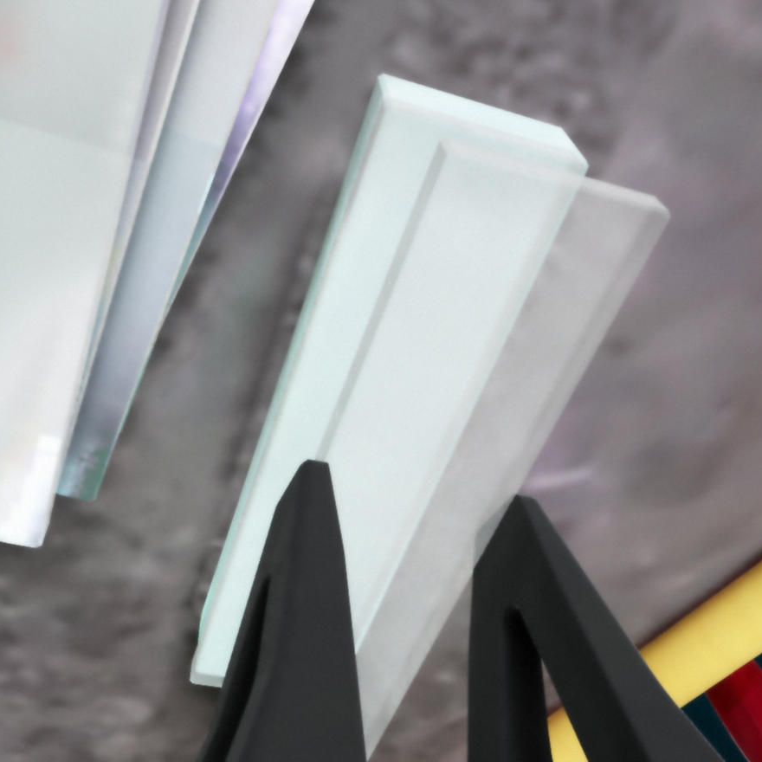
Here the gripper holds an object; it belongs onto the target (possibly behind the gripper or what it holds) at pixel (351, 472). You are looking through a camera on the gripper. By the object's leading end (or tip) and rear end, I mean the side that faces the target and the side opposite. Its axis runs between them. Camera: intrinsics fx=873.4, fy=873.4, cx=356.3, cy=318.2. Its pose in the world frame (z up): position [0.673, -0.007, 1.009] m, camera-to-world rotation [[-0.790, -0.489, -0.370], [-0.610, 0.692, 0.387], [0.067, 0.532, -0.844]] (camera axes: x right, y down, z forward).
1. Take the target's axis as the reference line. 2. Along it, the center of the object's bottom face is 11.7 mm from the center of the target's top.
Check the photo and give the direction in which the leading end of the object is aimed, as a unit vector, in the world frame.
[0.05, 0.03, -1.00]

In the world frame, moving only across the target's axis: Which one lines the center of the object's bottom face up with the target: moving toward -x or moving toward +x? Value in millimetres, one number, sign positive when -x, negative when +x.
-3

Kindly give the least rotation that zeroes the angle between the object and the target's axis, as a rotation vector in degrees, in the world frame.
[-2, 3, 0]

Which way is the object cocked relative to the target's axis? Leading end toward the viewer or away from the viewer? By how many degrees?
toward, 1 degree

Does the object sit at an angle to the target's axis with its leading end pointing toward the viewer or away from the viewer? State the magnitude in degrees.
toward, 1 degree

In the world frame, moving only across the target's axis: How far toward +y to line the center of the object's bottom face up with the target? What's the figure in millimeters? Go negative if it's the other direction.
4

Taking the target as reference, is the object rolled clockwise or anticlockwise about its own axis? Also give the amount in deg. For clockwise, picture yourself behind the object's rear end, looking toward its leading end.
clockwise, 1 degree

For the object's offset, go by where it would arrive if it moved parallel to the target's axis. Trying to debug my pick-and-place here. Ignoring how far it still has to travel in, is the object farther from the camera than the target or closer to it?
Closer

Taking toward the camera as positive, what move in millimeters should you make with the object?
-1 mm

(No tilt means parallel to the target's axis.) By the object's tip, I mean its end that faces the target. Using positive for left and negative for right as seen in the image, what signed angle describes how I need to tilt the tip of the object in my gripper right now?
-3°
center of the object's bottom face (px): (388, 518)
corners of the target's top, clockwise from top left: (385, 104), (589, 164), (329, 703), (186, 684)
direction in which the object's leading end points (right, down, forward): [-0.13, -0.54, 0.83]
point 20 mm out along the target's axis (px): (359, 567)
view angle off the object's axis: 46 degrees
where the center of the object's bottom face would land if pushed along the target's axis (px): (381, 466)
